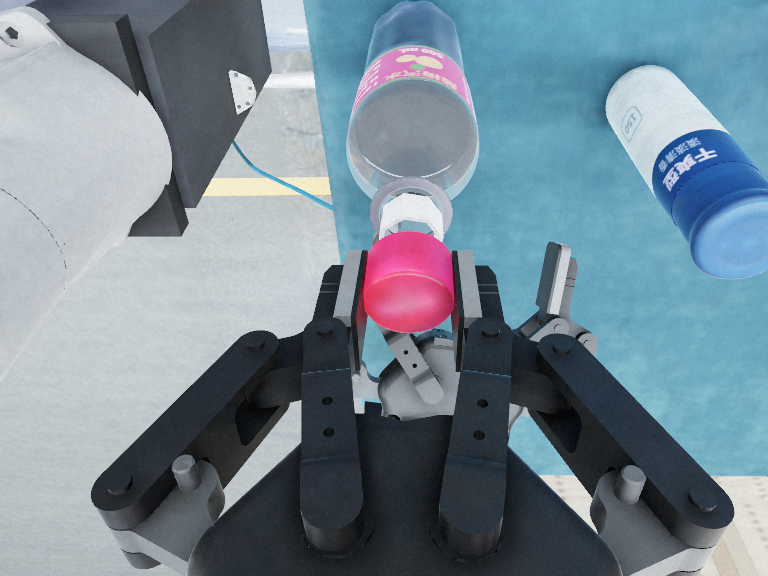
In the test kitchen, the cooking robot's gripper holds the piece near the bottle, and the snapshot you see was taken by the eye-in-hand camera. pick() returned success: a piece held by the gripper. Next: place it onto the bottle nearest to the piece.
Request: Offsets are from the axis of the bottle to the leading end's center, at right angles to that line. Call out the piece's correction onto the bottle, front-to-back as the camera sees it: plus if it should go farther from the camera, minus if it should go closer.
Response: +2 mm

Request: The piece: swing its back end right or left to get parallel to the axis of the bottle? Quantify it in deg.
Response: right, 1°

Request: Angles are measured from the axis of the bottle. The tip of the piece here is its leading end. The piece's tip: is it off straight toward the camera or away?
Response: Toward, by 5°.

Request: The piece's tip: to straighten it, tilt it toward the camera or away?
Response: Away, by 5°.
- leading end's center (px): (409, 265)
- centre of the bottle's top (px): (410, 243)
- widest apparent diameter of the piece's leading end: 87 px
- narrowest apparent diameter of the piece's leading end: 64 px
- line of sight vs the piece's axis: 42°
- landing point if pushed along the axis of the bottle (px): (410, 238)
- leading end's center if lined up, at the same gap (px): (409, 270)
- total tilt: 5°
